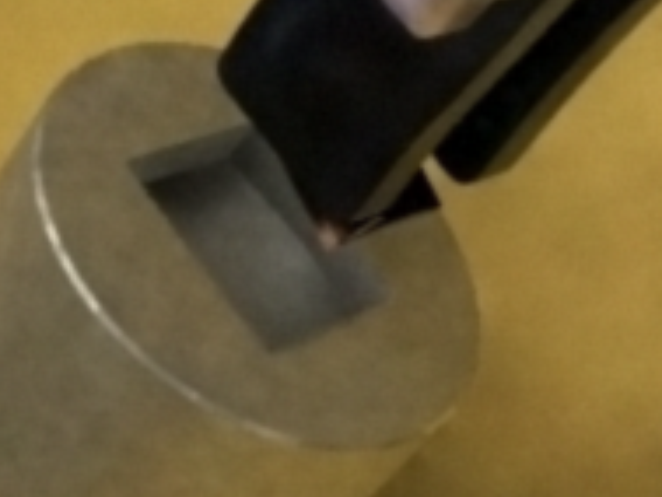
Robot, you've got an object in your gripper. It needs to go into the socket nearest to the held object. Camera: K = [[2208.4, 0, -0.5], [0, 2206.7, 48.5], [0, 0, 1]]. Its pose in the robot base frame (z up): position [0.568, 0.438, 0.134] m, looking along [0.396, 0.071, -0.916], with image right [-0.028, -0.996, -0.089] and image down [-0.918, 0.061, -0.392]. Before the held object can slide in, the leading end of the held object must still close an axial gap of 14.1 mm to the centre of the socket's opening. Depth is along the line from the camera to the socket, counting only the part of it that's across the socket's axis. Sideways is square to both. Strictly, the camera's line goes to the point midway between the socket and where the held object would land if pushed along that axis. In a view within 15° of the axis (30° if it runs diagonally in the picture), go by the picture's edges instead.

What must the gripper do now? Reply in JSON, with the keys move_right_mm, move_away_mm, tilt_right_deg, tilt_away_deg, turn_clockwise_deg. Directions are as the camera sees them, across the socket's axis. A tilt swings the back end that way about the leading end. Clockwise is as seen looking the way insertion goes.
{"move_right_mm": -0.1, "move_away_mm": -0.7, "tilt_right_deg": -10, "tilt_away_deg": 5, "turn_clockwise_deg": -2}
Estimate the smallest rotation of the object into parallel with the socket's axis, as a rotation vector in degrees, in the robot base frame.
[-3, 8, 6]
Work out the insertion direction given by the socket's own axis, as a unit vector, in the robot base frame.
[-0.33, 0.50, -0.80]
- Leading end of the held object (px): [334, 146]
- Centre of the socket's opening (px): [265, 230]
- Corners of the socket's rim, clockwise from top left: [122, 160], [261, 118], [403, 298], [267, 354]
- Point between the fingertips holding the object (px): [356, 120]
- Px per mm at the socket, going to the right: 9.4
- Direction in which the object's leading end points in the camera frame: [-0.49, 0.50, 0.72]
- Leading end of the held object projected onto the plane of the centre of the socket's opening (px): [268, 227]
